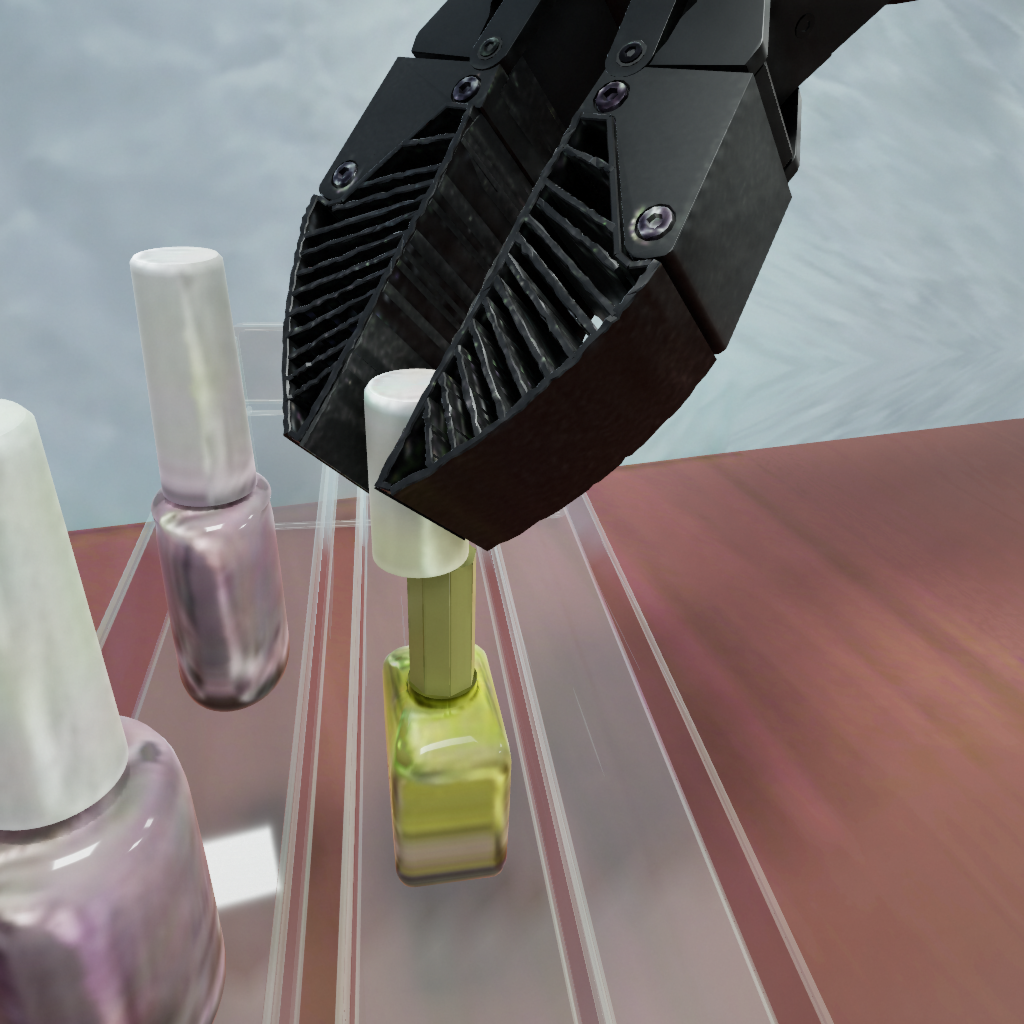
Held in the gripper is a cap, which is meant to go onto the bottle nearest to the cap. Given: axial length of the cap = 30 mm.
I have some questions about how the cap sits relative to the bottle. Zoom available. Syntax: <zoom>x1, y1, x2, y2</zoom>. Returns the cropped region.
<zoom>240, 330, 600, 690</zoom>
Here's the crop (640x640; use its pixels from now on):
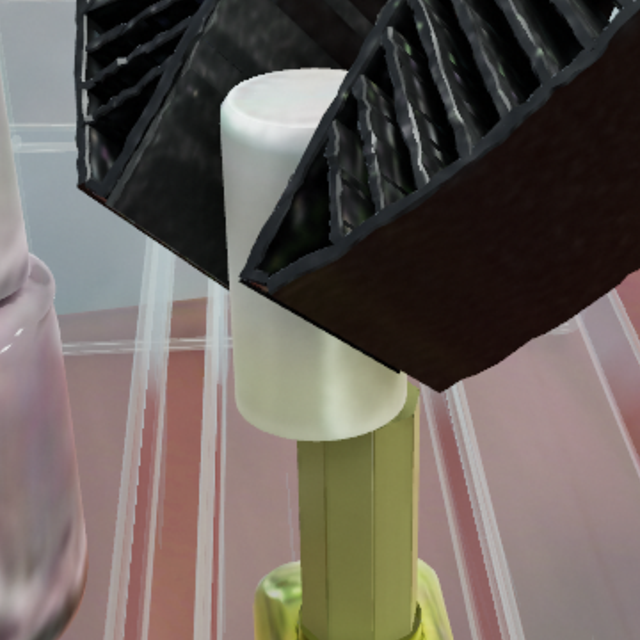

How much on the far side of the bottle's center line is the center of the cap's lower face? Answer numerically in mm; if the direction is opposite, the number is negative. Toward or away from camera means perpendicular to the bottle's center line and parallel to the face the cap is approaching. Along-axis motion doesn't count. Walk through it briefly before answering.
Lower end at (321, 394), bottle at (358, 397)
Gap along the axis ≈ 1.6 mm
Pushed straight on, it lands at (321, 409)
Its miss has a component of 10.6 px towards the camera
Scale that way ≈ 5.45 px/mm
Offset = 10.6 / 5.45 = 1.9 mm
Answer: -1.9
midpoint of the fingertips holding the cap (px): (258, 300)
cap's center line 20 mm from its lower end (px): (315, 203)
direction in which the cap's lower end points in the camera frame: [-0.02, 0.88, 0.48]
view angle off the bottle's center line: 59 degrees
